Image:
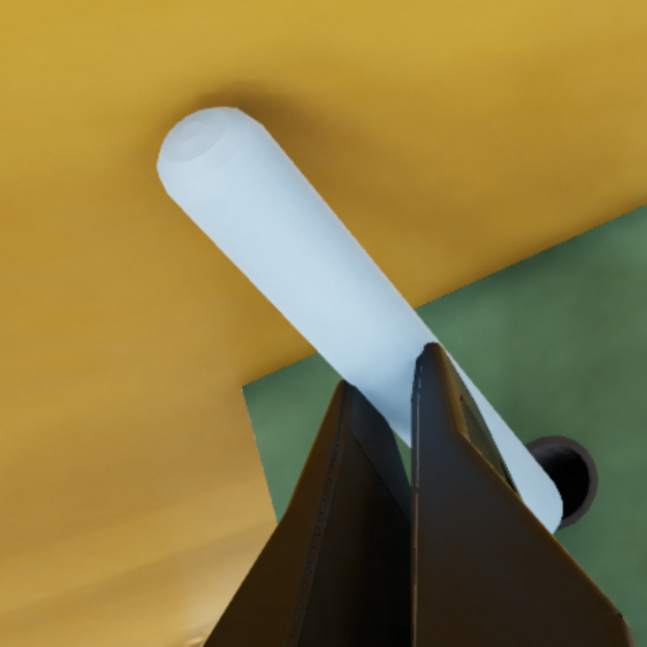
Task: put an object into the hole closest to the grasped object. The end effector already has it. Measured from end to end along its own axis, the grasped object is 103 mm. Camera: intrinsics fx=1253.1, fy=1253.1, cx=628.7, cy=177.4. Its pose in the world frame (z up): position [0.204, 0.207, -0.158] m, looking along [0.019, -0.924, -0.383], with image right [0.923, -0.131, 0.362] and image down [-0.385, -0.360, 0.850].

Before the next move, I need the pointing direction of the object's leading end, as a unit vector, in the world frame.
[0.08, -0.92, 0.38]
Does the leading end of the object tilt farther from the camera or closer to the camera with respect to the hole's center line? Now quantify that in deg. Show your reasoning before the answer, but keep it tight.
Leading end at (532, 517)
50 mm back along its center line: (401, 369)
If it were straight, that would be at (432, 489)
The difference has a component of 81.0 px farther from the camera
At about 6.5 px/mm, that's 81.0 / 6.5 = 12.5 mm
Its back end leans asin(12.5 / 50) = 14° that way, so its leading end points closer to the camera
=> 14 deg closer
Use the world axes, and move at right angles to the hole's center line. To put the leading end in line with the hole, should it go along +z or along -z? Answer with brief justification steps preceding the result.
Move down in the image ≈ -6.8 mm, along [-0.64, -0.05, 0.76]
Move farther from the camera ≈ 0.4 mm, along [-0.76, -0.06, -0.65]
z: -6.8 × 0.76 + 0.4 × -0.65 = -5.4 mm
=> -z
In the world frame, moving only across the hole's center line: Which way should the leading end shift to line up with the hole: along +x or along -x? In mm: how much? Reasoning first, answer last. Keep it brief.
Move down in the image ≈ -6.8 mm, along [-0.64, -0.05, 0.76]
Move farther from the camera ≈ 0.4 mm, along [-0.76, -0.06, -0.65]
x: -6.8 × -0.64 + 0.4 × -0.76 = 4.0 mm
=> 4.0 mm +x
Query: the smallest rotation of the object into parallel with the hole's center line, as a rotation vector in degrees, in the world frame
[22, 2, 0]
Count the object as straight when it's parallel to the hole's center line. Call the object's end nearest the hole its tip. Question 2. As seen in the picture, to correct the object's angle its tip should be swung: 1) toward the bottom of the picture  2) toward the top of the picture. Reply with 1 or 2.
2
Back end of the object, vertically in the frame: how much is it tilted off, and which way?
17°, up
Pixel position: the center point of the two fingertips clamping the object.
(433, 430)
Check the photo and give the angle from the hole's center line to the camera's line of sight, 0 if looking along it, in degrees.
16
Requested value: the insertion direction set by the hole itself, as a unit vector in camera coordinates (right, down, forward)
[0.20, 0.33, 0.92]
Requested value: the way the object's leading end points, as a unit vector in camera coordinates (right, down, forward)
[0.33, 0.63, 0.71]
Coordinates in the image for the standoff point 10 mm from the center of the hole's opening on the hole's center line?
(535, 476)
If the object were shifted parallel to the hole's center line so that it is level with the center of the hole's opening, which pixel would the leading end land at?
(540, 520)
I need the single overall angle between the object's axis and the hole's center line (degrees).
23
